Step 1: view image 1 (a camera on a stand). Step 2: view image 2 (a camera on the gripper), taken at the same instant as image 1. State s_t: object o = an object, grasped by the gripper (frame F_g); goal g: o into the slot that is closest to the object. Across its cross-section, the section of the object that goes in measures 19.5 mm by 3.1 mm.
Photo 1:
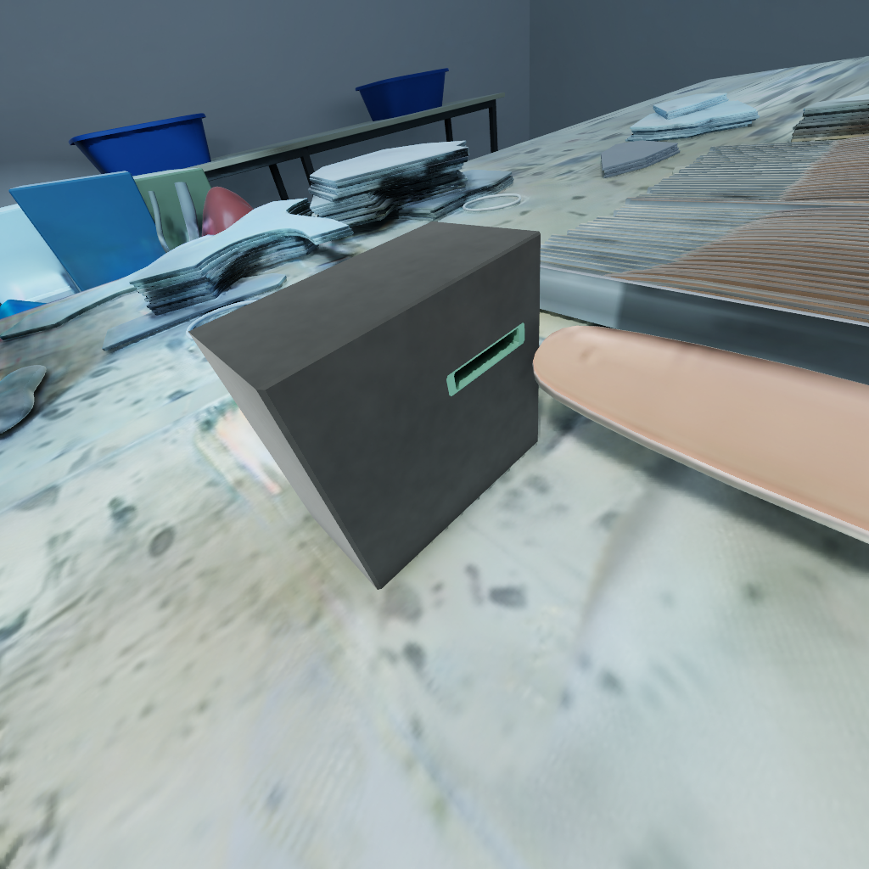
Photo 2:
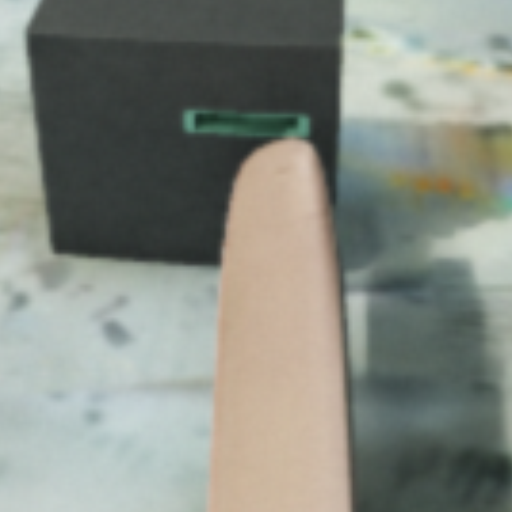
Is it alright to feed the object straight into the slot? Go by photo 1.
Not yet. Swing the object's back end 7° toward the camera, pivoting on its leading end. Turn it 22° clockwise, as seen from its back end. Shift the object 4.7 mm down in the image and 5.1 mm toward the camera. Then guide it straight in.
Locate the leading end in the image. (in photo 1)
(540,350)
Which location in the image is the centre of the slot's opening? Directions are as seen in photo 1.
(488,357)
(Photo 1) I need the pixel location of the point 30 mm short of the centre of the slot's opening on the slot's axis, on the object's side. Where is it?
(629,409)
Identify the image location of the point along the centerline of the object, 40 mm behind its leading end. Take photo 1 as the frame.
(778,429)
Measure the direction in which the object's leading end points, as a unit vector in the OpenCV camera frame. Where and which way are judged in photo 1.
[-0.75, -0.41, 0.52]
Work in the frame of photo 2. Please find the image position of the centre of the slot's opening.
(246,124)
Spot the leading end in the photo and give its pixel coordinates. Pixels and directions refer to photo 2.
(278,147)
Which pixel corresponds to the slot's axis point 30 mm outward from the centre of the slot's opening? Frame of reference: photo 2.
(230,219)
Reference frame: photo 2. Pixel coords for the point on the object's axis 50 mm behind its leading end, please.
(282,347)
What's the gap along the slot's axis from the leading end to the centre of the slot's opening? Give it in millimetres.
8.1 mm
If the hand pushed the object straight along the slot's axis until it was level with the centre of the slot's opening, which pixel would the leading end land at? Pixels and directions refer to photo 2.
(281,123)
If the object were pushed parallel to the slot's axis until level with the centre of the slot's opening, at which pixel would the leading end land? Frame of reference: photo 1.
(509,340)
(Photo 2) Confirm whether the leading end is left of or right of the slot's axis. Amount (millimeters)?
right, 6.8 mm
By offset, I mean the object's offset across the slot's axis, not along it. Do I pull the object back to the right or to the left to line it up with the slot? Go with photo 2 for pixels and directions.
left
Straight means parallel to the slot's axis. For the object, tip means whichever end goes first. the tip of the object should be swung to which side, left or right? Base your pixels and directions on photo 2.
right
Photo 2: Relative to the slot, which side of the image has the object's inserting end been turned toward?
Left
